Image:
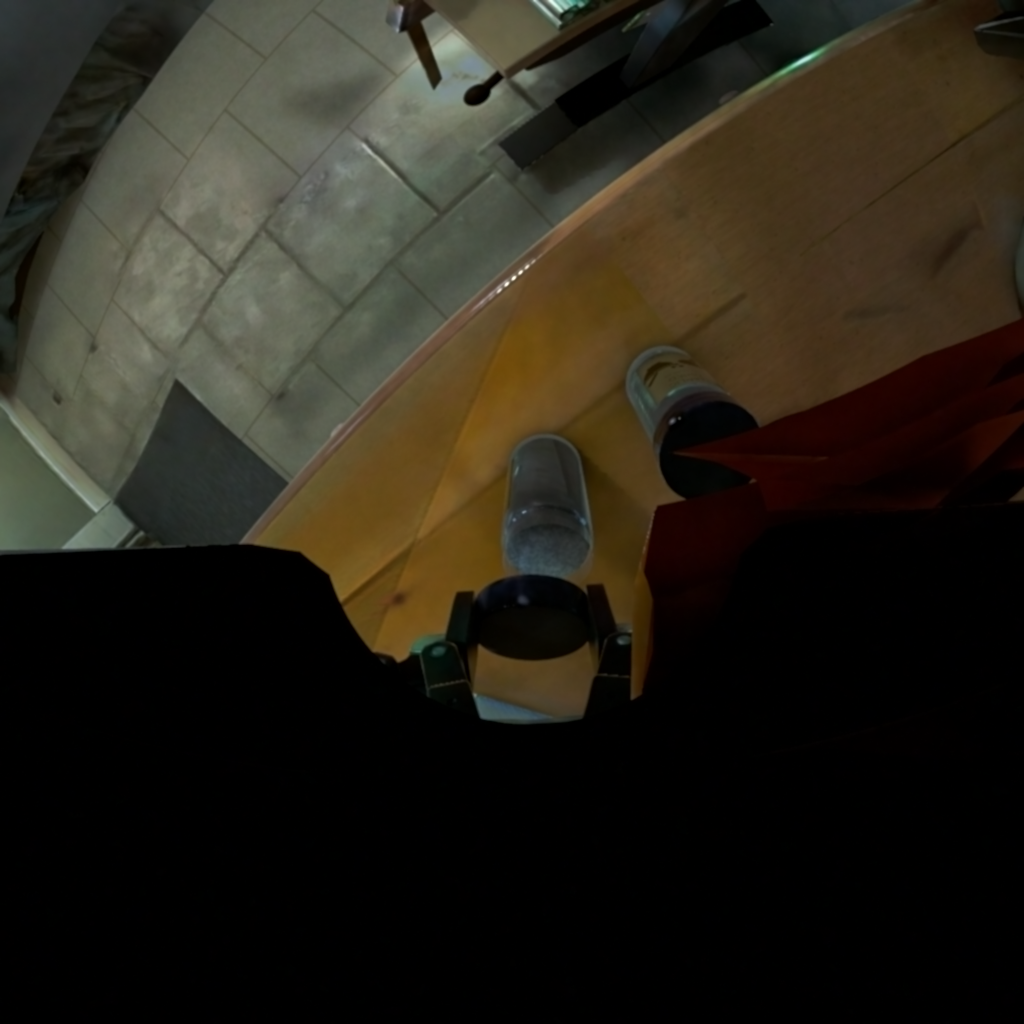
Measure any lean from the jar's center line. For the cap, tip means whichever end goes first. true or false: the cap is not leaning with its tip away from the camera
true
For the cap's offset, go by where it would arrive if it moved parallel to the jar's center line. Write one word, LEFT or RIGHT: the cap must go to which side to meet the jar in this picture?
RIGHT
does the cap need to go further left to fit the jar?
no
